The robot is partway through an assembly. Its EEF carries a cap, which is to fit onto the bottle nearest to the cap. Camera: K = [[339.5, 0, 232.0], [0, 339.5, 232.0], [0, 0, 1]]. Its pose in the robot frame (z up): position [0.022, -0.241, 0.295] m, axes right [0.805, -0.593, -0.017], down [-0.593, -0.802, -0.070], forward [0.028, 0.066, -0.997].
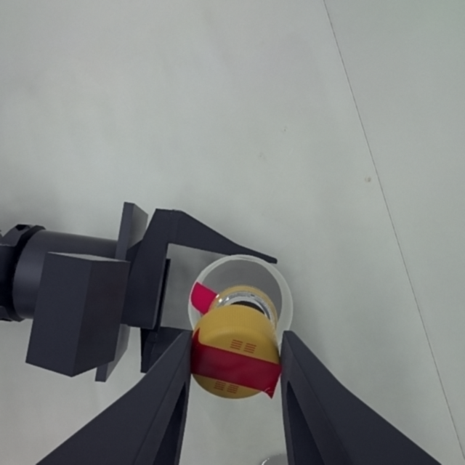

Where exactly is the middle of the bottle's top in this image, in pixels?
[243, 327]
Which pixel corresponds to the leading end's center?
[234, 340]
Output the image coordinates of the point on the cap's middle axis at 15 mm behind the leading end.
[234, 372]
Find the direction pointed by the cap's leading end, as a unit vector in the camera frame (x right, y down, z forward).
[0.01, -0.37, 0.93]
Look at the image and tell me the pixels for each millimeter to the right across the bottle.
2.4
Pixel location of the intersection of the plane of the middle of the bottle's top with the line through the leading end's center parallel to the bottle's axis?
[235, 328]
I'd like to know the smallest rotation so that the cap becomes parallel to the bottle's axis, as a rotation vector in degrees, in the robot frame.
[-21, 15, 0]
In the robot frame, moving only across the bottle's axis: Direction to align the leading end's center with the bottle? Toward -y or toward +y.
-y
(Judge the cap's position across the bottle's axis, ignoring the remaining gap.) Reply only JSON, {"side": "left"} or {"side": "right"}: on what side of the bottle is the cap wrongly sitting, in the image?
{"side": "left"}
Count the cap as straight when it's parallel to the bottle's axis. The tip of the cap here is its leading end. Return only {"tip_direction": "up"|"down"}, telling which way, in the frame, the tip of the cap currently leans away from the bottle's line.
{"tip_direction": "up"}
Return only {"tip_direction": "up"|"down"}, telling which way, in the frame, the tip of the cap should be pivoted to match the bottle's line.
{"tip_direction": "down"}
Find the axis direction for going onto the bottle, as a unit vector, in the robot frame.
[0.00, 0.00, -1.00]
